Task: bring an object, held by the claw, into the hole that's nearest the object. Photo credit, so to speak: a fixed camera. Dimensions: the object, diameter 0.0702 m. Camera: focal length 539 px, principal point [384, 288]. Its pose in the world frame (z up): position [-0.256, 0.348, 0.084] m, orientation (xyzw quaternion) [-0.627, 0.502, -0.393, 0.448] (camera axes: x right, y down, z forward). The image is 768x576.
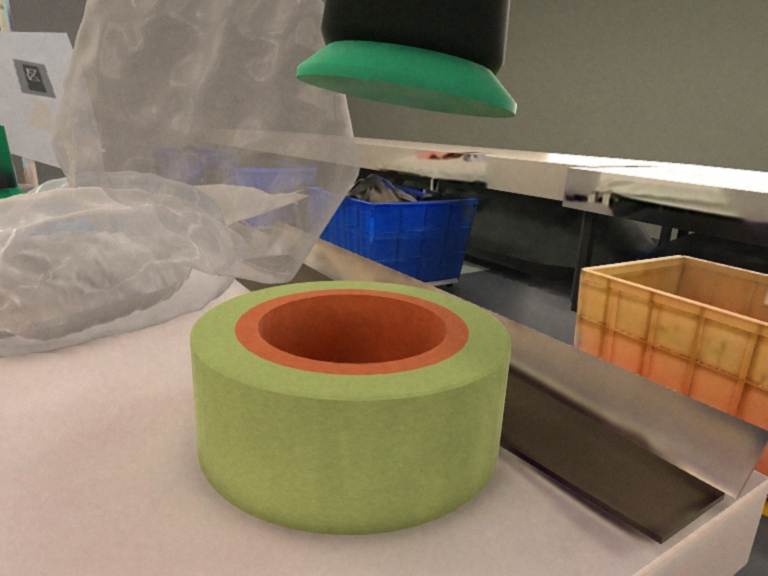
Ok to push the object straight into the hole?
No. Tilt the object's rear end 7 deg left and 2 deg closer to the camera, pivoting on its bottom. Shift the object 15 mm left and 8 mm farther from the camera. Then guide it straight in.
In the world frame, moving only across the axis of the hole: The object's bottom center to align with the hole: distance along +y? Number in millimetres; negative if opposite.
16
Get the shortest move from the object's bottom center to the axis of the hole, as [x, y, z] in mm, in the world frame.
[5.3, 16.2, 0.0]
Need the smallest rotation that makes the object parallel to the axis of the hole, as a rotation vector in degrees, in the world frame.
[-7, -3, 0]
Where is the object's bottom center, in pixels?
[405, 98]
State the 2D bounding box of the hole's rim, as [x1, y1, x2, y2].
[258, 294, 446, 363]
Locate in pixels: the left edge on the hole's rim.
[258, 319]
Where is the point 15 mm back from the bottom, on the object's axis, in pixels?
[414, 47]
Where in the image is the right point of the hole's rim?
[448, 326]
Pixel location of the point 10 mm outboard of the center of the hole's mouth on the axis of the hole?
[354, 297]
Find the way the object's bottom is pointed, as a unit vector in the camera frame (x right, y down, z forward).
[-0.16, 0.95, 0.25]
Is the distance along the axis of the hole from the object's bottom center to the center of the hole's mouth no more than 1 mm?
No
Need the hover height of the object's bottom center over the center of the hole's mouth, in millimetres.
80
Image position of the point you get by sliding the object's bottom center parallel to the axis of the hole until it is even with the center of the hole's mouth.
[393, 333]
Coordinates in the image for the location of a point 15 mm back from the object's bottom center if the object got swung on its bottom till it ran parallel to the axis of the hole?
[408, 46]
